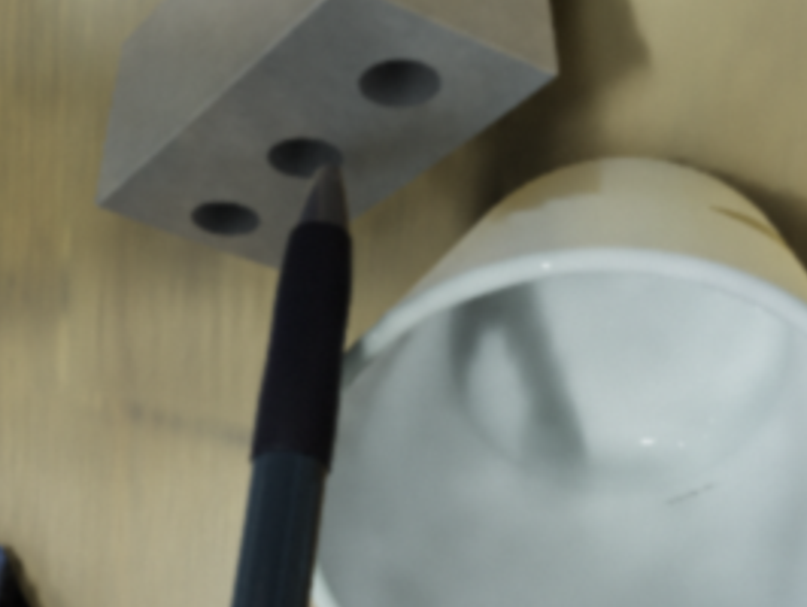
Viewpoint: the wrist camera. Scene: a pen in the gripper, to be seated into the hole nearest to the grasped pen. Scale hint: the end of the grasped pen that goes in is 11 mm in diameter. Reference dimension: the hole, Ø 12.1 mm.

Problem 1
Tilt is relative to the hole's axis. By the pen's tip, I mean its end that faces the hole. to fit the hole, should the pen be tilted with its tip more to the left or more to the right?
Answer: left
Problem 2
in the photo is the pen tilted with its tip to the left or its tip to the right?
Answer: right
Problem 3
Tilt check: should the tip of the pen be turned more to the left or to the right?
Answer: left
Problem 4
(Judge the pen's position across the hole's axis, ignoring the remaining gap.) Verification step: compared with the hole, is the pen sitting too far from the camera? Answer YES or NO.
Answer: YES
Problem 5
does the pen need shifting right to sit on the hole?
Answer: no
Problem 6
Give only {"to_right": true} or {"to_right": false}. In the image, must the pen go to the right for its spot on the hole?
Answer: {"to_right": false}
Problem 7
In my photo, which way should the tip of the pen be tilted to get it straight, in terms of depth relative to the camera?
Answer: Toward the camera
